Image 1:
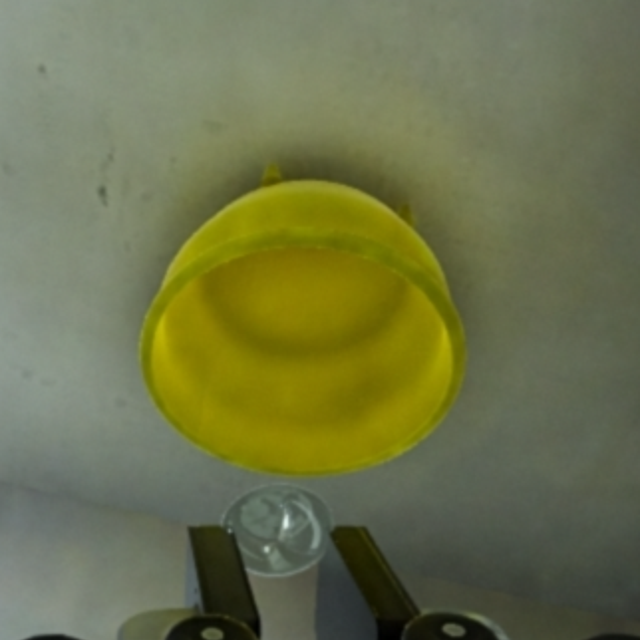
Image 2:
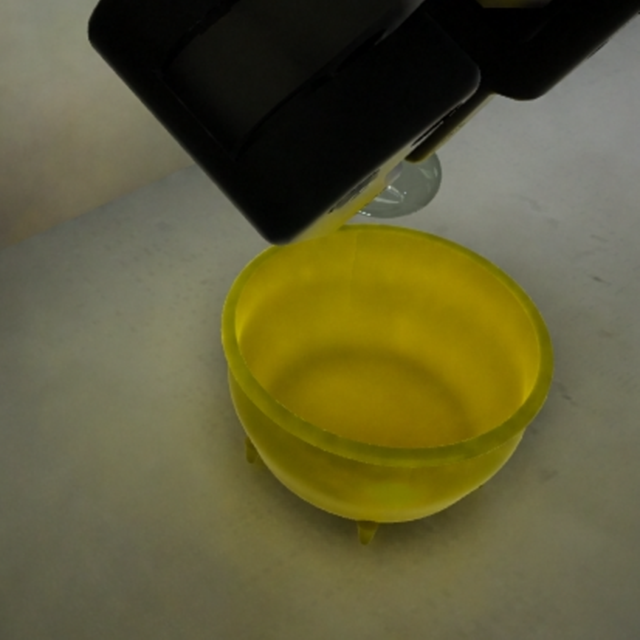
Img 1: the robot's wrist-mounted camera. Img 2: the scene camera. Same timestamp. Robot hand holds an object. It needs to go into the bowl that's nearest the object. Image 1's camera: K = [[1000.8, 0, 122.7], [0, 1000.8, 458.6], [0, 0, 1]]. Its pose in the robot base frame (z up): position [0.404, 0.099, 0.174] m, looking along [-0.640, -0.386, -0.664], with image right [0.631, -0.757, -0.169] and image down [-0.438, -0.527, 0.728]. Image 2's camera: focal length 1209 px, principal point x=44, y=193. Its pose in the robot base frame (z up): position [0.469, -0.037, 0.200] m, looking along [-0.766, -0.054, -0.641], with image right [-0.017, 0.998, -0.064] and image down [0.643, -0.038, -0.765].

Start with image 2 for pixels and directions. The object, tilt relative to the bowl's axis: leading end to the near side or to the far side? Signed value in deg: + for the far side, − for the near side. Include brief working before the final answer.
If it were straight, the object would be seen about 51° from end-on
It's seen about 41° from end-on
Its rear end leans 51 - 41 = 10° to the near side, so its leading end points to the far side
Final answer: 10

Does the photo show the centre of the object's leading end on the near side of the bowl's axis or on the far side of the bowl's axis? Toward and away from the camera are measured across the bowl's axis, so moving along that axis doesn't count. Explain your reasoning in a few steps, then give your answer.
Image 2: leading end at x=380, y=185, bowl at x=383, y=327
Image 1: leading end at x=275, y=514, bowl at x=296, y=371
Let g be the gap along the axis, d the offset away from image 2's camera, and s the offset to the right in image 2
s ≈ -4.3 mm
In image 2 it looks 24.0 mm out along the axis: 0.7 g + 0.71 d + 0.01 s = 24.0
In image 1 it looks -1.7 mm across the axis (right is positive): -0.87 d - 0.49 s = -1.7
Solving: g = 29.9 mm, d = 4.4 mm
Final answer: far side

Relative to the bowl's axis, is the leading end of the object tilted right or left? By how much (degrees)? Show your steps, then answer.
Leading end at x=380, y=185
10 mm back along its center line: x=382, y=145
If it were straight, that would be at x=387, y=138
The difference has a component of 3.6 px left
At about 6.23 px/mm, that's 3.6 / 6.23 = 0.6 mm
Its rear end leans asin(0.6 / 10) = 3° that way, so its leading end points right
Final answer: 3 degrees right

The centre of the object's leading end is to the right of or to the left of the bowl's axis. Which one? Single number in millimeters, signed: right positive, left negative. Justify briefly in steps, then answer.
Leading end at x=380, y=185, bowl at x=383, y=327
Gap along the axis ≈ 29.8 mm
Pushed straight in, it lands at x=362, y=307
Its miss has a component of 24.3 px left
Scale that way ≈ 5.59 px/mm
Offset = 24.3 / 5.59 = 4.3 mm
Final answer: -4.3

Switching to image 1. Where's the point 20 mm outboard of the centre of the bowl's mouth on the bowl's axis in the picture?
x=290, y=449

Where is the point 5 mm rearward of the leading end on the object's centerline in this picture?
x=278, y=537

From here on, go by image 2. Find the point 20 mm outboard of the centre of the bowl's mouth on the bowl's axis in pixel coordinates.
x=397, y=247

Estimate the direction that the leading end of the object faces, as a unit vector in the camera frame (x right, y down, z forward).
[0.17, 0.65, 0.74]

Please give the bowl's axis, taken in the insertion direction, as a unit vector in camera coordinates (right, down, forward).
[0.06, 0.77, 0.64]

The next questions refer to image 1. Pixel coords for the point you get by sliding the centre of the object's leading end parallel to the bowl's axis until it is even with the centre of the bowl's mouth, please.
x=285, y=394

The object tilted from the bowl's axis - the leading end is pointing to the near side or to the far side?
far side

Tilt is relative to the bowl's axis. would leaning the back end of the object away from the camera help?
yes
